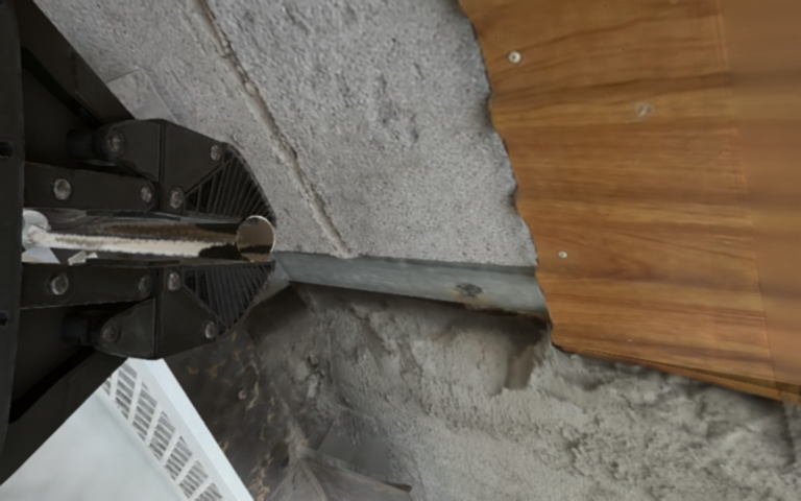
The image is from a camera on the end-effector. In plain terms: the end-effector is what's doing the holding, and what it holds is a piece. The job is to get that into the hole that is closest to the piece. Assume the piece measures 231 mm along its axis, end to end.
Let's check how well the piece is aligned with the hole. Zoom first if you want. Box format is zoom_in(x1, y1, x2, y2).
zoom_in(0, 150, 120, 270)
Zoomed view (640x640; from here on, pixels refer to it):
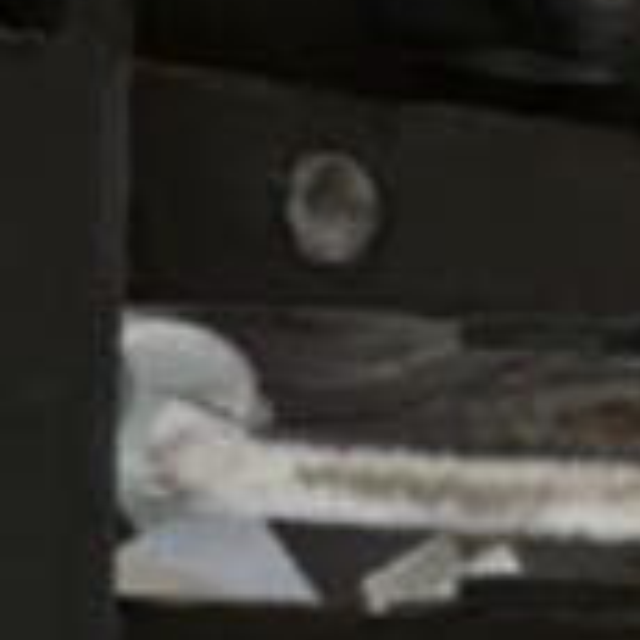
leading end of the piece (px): [227, 448]
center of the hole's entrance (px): [164, 407]
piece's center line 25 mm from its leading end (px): [296, 449]
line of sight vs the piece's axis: 15°
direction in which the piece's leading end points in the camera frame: [-0.76, -0.03, 0.65]
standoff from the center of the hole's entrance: 0.31 cm
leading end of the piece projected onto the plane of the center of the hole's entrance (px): [214, 445]
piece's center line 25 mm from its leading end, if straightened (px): [332, 468]
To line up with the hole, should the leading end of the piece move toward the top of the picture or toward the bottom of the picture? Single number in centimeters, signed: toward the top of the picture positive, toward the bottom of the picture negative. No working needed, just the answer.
0.33
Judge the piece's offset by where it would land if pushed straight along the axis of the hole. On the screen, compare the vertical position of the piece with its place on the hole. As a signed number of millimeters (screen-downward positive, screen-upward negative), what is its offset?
+3.3 mm
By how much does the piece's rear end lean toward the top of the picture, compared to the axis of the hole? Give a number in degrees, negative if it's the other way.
3
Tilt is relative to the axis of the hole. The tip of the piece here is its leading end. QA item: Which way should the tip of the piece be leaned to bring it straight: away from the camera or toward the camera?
The tip should be leaned 9° toward the camera.
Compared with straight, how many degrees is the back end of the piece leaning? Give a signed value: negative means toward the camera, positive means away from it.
-9°
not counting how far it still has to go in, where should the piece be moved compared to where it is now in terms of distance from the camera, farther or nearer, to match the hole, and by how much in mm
nearer, 6.1 mm
